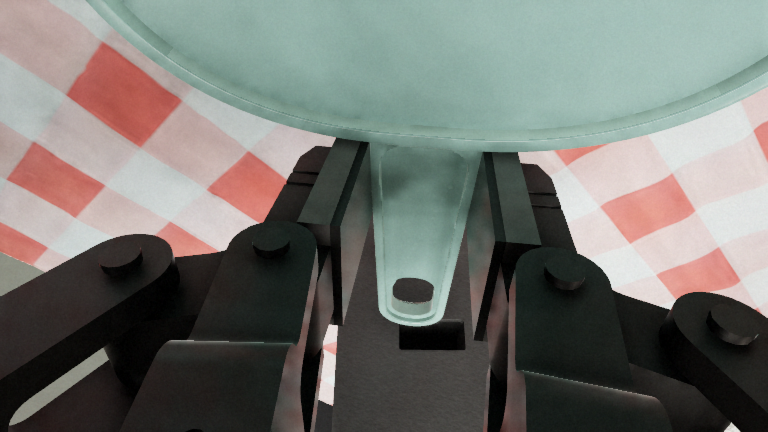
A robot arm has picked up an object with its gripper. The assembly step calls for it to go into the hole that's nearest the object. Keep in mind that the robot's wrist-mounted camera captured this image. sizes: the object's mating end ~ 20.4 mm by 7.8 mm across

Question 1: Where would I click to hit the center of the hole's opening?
(431, 334)
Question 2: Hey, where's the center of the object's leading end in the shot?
(410, 315)
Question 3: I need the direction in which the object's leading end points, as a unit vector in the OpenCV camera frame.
[0.00, 0.63, 0.77]
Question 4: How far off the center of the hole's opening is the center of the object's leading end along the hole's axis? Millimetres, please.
Unclear from nearly end-on: about 20 to 39 mm. A side view would settle it.
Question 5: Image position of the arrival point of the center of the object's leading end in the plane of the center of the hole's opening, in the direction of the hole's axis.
(408, 332)
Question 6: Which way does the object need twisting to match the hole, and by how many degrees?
Counterclockwise, 6.0°
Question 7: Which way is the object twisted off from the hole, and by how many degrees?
Clockwise, 6.0°
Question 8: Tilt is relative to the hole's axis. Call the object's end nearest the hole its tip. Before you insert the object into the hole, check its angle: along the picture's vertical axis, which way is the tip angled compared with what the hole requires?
Down
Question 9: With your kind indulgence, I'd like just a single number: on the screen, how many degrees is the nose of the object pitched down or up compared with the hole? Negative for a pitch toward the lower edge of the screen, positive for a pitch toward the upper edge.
-12.0°
